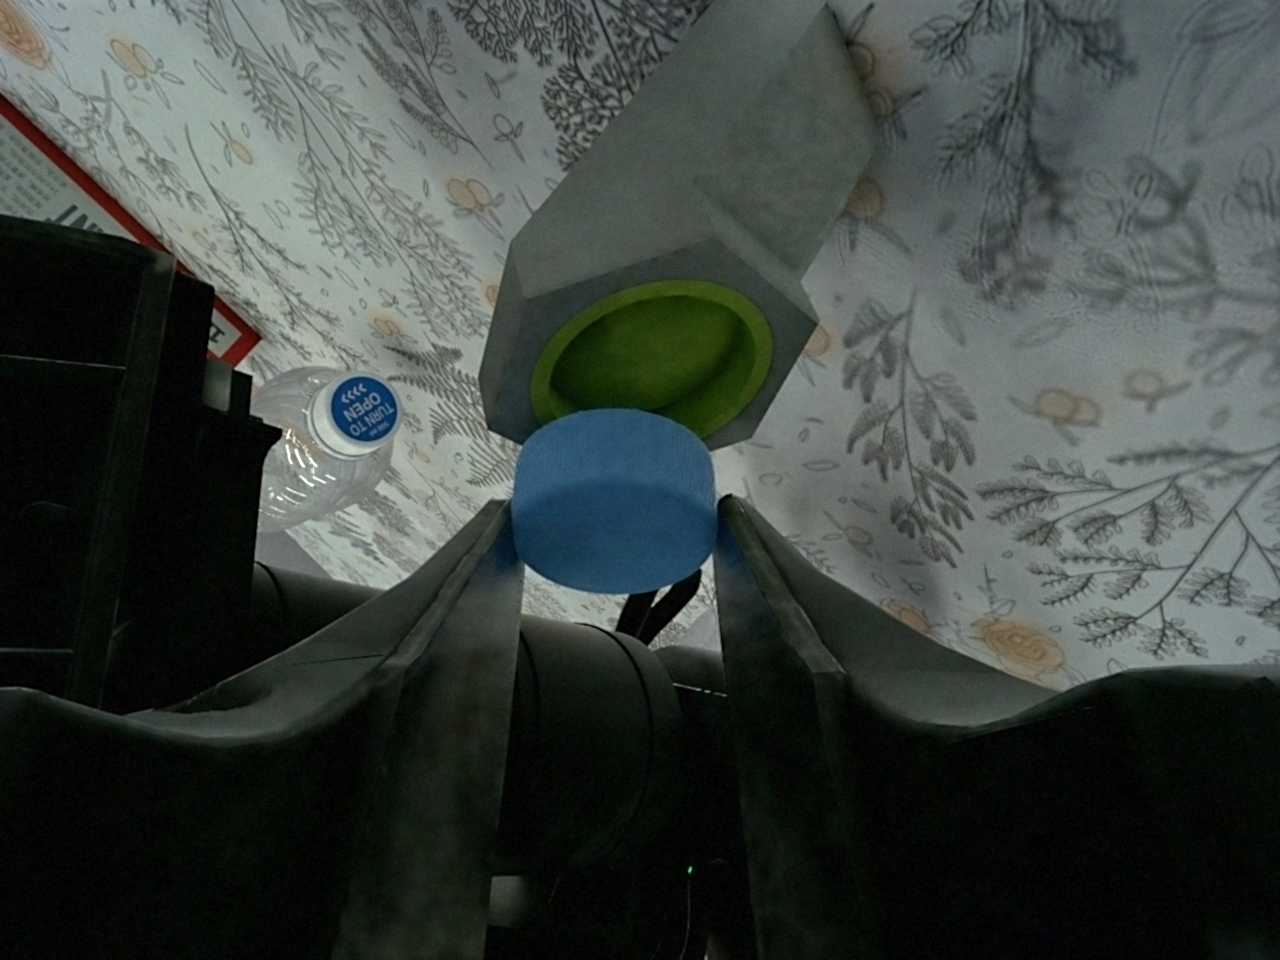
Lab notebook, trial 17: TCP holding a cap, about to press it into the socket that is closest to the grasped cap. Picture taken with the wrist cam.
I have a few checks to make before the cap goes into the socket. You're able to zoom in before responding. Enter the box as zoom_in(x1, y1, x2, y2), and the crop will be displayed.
zoom_in(310, 160, 800, 650)
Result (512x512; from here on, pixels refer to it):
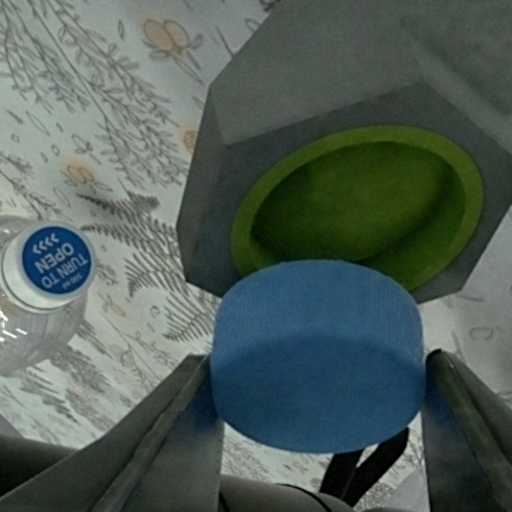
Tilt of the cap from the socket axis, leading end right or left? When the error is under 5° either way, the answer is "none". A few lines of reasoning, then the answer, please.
Leading end at [318, 328]
10 mm back along its center line: [317, 380]
If it were straight, that would be at [333, 379]
The difference has a component of 14.8 px left
At about 6.64 px/mm, that's 14.8 / 6.64 = 2.2 mm
Its rear end leans asin(2.2 / 10) = 13° that way, so its leading end points right
Answer: right
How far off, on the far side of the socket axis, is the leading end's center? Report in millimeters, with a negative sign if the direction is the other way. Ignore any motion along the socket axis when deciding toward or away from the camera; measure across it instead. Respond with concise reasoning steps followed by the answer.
Leading end at [318, 328], socket at [359, 227]
Gap along the axis ≈ 11.5 mm
Pushed straight in, it lands at [303, 273]
Its miss has a component of 27.1 px farther from the camera
Scale that way ≈ 4.07 px/mm
Offset = 27.1 / 4.07 = 6.7 mm
Answer: 6.7
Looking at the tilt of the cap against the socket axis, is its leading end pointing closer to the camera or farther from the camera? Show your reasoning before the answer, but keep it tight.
Leading end at [318, 328]
10 mm back along its center line: [317, 380]
If it were straight, that would be at [333, 379]
The difference has a component of 2.2 px closer to the camera
At about 3.68 px/mm, that's 2.2 / 3.68 = 0.6 mm
Its rear end leans asin(0.6 / 10) = 3° that way, so its leading end points farther from the camera
Answer: farther
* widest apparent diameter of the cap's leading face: 208 px
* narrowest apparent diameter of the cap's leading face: 129 px
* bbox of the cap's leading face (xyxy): [214, 257, 421, 387]
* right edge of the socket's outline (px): [465, 194]
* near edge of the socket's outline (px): [338, 148]
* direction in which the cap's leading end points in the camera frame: [0.00, -0.79, 0.62]
